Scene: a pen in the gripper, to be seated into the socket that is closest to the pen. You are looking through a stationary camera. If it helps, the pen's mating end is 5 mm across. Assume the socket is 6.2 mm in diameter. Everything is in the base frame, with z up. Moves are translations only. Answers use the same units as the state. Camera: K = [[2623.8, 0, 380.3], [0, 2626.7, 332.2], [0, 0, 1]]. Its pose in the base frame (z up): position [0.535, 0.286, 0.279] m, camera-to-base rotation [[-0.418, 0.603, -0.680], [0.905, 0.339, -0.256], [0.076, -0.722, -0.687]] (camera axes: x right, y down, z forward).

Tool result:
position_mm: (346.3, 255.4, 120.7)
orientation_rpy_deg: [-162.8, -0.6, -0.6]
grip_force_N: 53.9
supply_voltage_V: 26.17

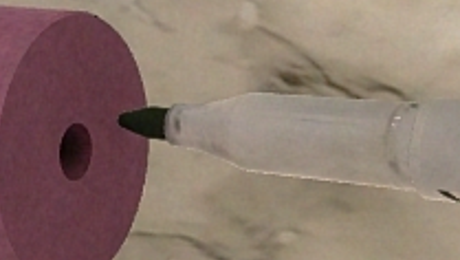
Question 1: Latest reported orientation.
[-162.8, -0.6, -0.6]
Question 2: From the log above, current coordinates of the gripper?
(346.3, 255.4, 120.7)
